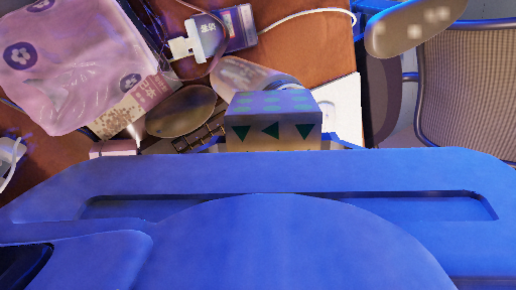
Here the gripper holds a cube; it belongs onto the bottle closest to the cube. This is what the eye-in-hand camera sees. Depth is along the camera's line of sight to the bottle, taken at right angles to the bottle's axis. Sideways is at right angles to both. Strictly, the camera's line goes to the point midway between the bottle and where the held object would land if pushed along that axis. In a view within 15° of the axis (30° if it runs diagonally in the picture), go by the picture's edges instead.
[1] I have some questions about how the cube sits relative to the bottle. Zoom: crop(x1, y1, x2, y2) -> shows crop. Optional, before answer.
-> crop(150, 30, 340, 220)
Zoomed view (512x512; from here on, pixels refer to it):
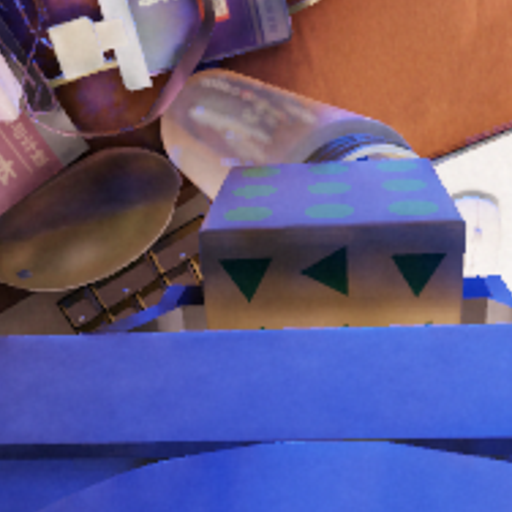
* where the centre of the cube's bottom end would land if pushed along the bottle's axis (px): [302, 232]
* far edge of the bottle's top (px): [425, 260]
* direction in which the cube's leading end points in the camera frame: [0.05, -0.44, 0.90]
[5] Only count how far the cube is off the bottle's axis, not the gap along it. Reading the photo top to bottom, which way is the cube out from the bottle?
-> Toward the bottom
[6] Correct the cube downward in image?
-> No
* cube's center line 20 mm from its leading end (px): [332, 280]
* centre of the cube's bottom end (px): [331, 254]
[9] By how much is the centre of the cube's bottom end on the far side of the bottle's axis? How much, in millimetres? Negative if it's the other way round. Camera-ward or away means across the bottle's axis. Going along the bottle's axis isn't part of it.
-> -22.7
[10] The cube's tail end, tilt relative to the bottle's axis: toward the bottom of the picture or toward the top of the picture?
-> down
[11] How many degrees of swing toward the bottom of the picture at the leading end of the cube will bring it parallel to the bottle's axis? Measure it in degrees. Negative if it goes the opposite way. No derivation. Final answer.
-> 15
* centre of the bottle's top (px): [376, 224]
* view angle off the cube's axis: 21°
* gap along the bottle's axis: 22.1 mm
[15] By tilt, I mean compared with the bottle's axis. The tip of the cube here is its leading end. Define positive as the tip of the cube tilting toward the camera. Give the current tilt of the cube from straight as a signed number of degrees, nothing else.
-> -20
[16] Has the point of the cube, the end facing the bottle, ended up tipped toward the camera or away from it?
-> Away from it
